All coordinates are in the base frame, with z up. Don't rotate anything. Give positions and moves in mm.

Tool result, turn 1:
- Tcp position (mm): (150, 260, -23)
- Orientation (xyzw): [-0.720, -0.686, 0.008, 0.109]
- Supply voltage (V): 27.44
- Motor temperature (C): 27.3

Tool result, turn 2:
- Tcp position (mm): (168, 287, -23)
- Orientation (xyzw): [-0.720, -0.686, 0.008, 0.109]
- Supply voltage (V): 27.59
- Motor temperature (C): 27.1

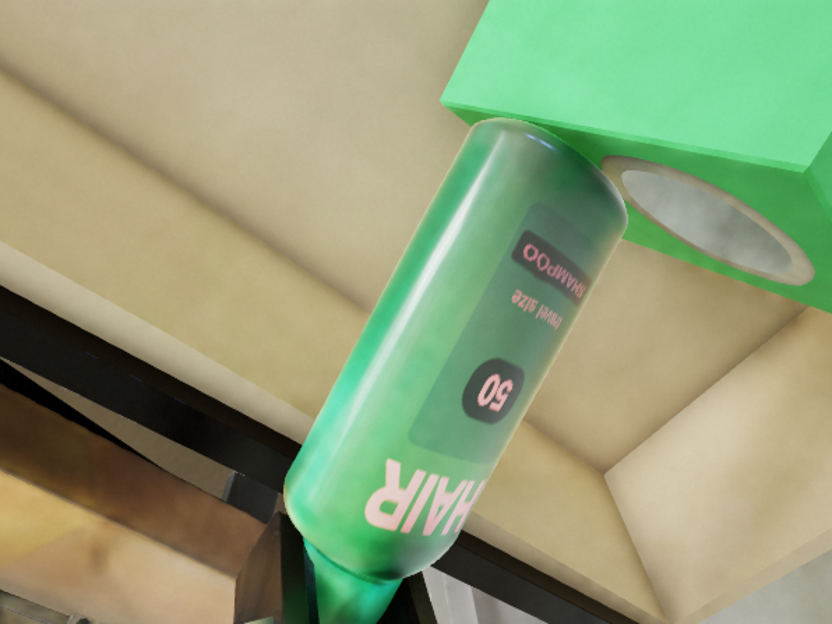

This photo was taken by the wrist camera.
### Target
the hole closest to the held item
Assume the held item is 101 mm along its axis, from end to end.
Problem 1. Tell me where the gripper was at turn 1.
(150, 260, -23)
